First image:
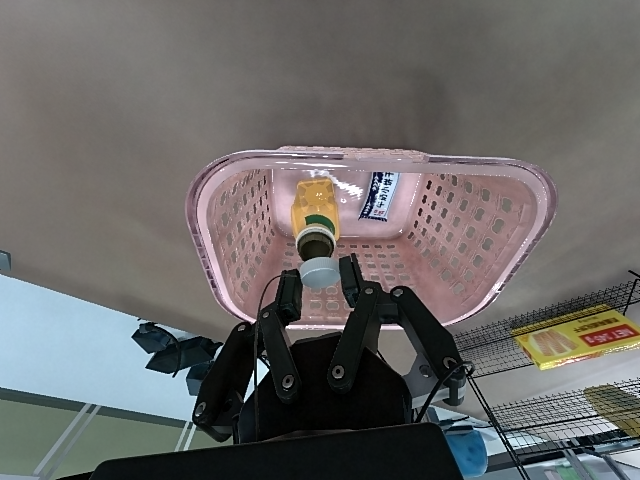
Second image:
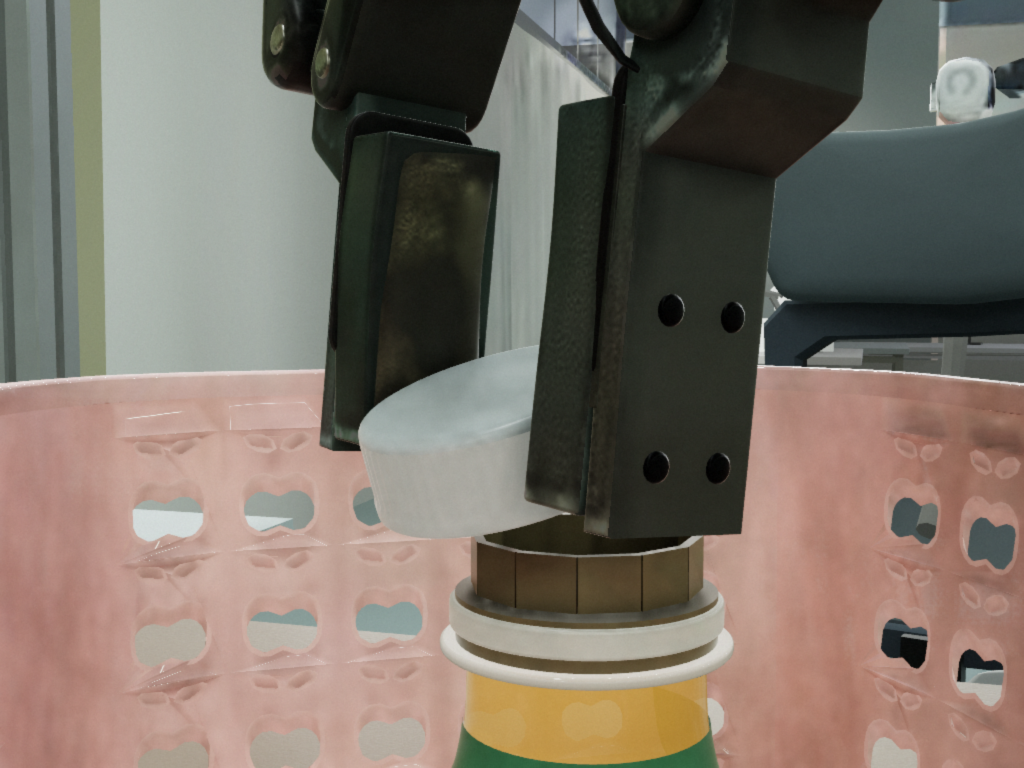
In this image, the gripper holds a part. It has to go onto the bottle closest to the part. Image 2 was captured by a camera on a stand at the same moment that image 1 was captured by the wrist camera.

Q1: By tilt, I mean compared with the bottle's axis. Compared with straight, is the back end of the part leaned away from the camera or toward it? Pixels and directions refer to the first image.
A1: Away from the camera
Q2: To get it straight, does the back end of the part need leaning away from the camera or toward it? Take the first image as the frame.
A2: Toward the camera
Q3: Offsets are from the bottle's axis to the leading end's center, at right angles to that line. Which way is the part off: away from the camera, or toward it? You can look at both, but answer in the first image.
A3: away
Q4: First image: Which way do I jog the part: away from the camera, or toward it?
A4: toward
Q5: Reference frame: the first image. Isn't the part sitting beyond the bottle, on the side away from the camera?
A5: Yes
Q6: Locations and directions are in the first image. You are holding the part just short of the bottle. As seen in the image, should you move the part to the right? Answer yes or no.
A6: No
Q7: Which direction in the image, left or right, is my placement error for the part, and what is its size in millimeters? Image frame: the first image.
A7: Right, 3.9 mm
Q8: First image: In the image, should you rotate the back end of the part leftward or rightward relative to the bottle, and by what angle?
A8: Leftward, 6°
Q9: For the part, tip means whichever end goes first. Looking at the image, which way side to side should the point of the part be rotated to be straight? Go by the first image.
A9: Right
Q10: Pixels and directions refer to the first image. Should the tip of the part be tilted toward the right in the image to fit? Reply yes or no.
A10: yes
